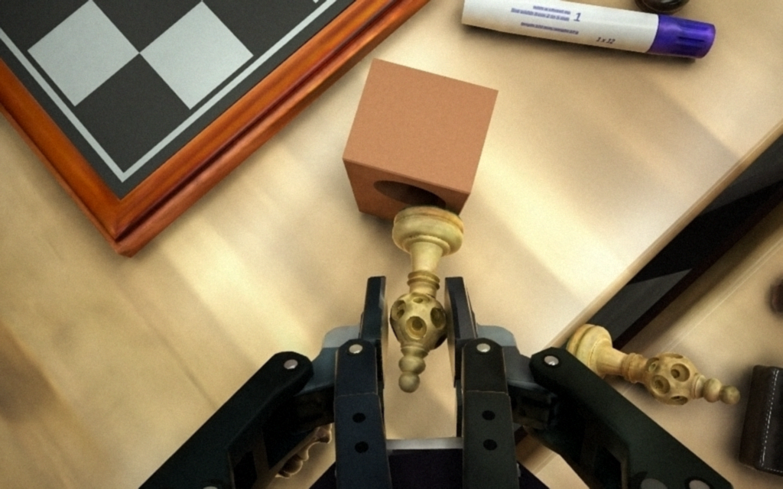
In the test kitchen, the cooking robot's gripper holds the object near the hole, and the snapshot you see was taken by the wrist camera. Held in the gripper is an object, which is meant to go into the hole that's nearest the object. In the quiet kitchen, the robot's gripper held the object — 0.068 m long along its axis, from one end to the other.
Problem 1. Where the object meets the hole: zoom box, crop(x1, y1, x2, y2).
crop(290, 180, 580, 470)
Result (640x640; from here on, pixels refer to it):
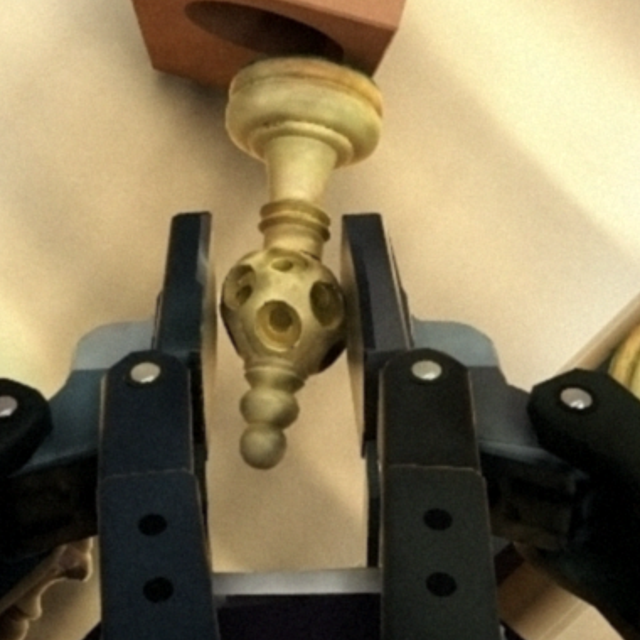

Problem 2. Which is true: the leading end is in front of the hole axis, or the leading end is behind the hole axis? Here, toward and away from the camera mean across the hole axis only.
Behind

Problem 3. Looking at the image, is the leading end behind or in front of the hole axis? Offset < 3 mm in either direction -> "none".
Behind

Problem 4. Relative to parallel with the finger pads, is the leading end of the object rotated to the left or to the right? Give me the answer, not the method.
Right

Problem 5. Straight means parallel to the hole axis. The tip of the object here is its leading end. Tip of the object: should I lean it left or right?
Right.

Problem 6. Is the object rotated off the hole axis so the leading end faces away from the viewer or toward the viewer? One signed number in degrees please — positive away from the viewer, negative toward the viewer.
17

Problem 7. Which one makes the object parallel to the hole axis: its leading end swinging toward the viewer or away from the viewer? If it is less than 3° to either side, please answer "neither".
Toward

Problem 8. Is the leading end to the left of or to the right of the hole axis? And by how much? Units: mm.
10 mm right

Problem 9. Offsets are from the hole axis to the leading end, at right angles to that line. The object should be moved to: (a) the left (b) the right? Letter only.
a

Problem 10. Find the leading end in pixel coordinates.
[306, 91]

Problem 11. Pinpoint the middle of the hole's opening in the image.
[262, 32]

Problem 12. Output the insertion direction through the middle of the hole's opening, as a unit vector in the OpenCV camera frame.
[0.28, -0.95, 0.15]

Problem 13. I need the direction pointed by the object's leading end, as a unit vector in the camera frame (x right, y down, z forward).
[0.13, -0.89, 0.43]

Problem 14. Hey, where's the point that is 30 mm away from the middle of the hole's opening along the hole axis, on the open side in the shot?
[214, 200]

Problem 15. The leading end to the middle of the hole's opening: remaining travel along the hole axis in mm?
5 mm

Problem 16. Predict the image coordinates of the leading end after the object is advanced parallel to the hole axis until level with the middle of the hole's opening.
[314, 64]
